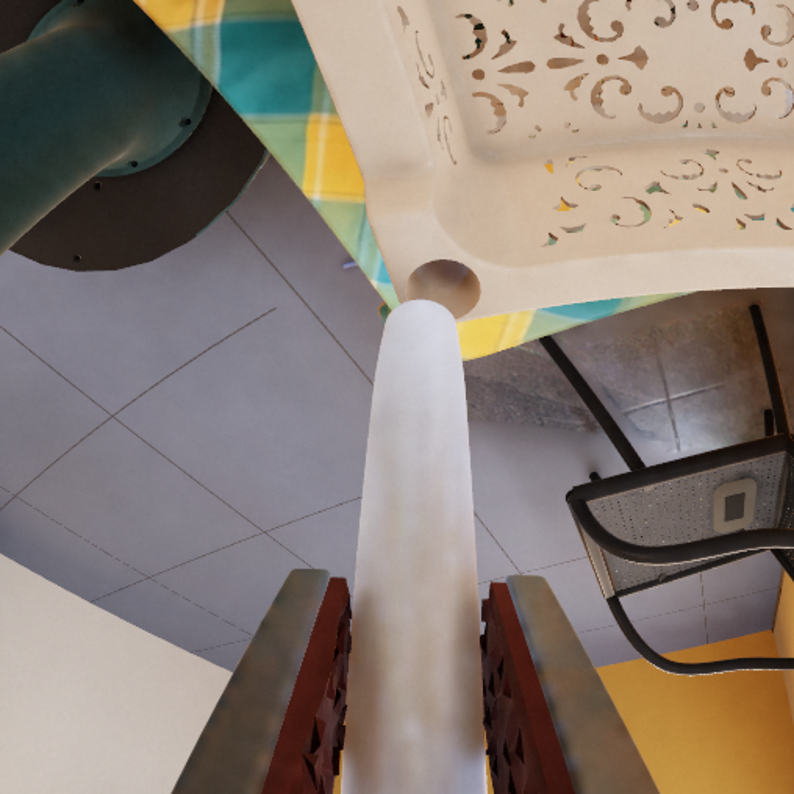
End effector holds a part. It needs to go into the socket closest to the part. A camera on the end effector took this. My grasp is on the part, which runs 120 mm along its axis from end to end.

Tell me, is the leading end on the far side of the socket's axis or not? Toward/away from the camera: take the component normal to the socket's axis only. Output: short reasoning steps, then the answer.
Leading end at (420, 328), socket at (443, 291)
Gap along the axis ≈ 8.0 mm
Pushed straight in, it lands at (421, 308)
Its miss has a component of 17.0 px away from the camera
Scale that way ≈ 3.7 px/mm
Offset = 17.0 / 3.7 = 4.6 mm
Answer: yes
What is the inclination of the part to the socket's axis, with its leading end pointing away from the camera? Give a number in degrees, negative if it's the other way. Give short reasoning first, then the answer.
Leading end at (420, 328)
50 mm back along its center line: (416, 514)
If it were straight, that would be at (417, 518)
The difference has a component of 3.6 px towards the camera
At about 3.78 px/mm, that's 3.6 / 3.78 = 1.0 mm
Its back end leans asin(1.0 / 50) = 1° that way, so its leading end points away from the camera
Answer: 1
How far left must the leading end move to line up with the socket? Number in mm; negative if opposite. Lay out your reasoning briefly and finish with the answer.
Leading end at (420, 328), socket at (443, 291)
Gap along the axis ≈ 8.0 mm
Pushed straight in, it lands at (421, 308)
Its miss has a component of 22.1 px left
Scale that way ≈ 4.58 px/mm
Offset = 22.1 / 4.58 = 4.8 mm
Answer: -4.8
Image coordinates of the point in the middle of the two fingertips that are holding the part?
(416, 633)
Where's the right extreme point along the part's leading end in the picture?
(456, 328)
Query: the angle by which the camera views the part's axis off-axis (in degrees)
34°
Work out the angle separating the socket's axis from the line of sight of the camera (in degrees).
32°
